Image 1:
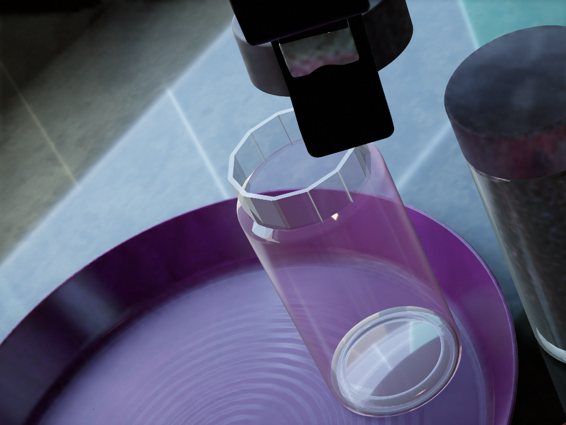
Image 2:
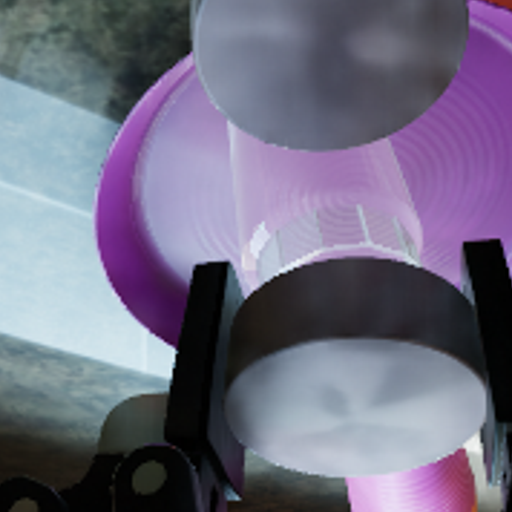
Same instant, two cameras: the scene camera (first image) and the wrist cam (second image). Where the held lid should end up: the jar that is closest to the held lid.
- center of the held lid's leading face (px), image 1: (330,50)
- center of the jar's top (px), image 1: (292,150)
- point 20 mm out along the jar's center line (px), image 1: (264,93)
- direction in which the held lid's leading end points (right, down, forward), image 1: [0.30, 0.80, 0.52]
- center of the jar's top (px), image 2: (343,301)
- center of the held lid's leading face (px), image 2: (354,344)
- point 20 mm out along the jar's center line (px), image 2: (361,378)
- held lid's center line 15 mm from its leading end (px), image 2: (357,419)
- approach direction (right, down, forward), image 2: [-0.15, -0.79, 0.60]
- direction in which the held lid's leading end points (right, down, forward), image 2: [0.01, -0.76, 0.64]
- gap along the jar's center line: 24.9 mm
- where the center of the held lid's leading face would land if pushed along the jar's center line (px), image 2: (331,240)
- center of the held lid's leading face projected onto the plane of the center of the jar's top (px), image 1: (362,123)
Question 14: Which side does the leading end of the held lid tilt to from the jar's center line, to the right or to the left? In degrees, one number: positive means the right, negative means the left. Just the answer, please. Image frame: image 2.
8.4
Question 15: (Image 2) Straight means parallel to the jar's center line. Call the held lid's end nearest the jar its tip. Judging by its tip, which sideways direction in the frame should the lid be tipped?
Left
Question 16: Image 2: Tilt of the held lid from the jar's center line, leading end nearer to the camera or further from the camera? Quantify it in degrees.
further, 4.3 degrees
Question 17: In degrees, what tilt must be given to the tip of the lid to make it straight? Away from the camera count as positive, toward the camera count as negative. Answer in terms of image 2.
-4.3°
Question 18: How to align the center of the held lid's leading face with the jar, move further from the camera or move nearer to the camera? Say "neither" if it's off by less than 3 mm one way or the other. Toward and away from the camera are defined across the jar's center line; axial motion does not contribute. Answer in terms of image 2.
further
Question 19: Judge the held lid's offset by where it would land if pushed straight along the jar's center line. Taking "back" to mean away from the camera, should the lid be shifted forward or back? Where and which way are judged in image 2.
back
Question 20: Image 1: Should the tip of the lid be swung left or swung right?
It should be swung right.
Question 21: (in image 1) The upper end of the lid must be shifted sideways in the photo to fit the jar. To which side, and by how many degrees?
Left, 5.2°
